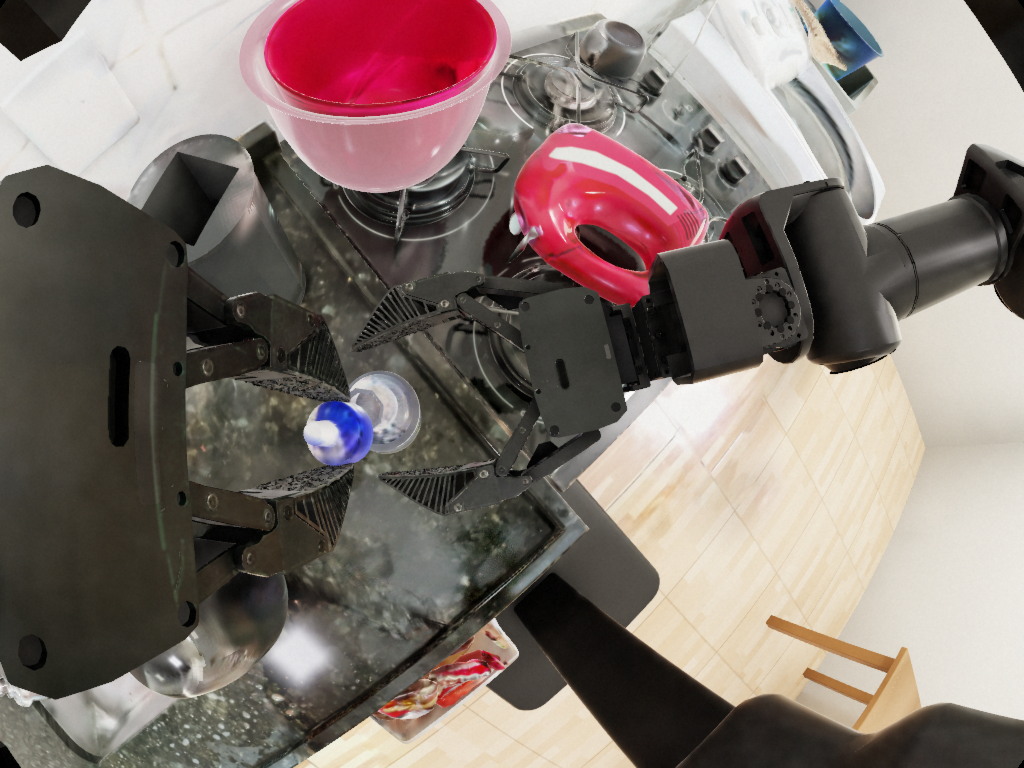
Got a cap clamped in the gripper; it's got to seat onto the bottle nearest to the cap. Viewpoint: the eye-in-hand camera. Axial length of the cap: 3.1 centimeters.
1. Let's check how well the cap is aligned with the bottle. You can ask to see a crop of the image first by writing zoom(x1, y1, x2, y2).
zoom(250, 350, 430, 530)
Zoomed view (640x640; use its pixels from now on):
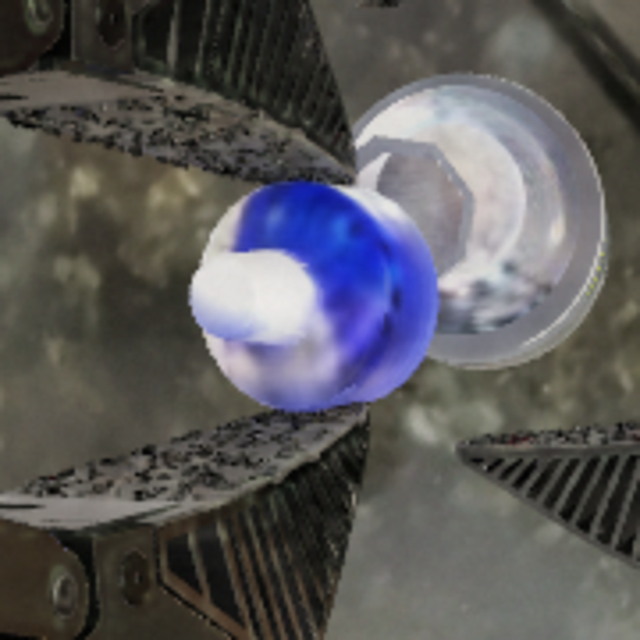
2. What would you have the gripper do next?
Tilt the cap's rear end 21 degrees right, pivoting on its leading end. Shift the cap 5.0 mm right and 12.4 mm toward the top of the picture. Then push it straight on.
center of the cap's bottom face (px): x=343, y=295
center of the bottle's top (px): x=395, y=214
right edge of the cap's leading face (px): x=441, y=299
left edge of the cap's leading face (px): x=251, y=291
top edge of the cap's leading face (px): x=344, y=185
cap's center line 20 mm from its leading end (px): x=268, y=296
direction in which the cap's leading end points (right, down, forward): [0.12, 0.09, 0.99]
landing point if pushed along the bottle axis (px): x=360, y=296
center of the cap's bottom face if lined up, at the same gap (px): x=381, y=205
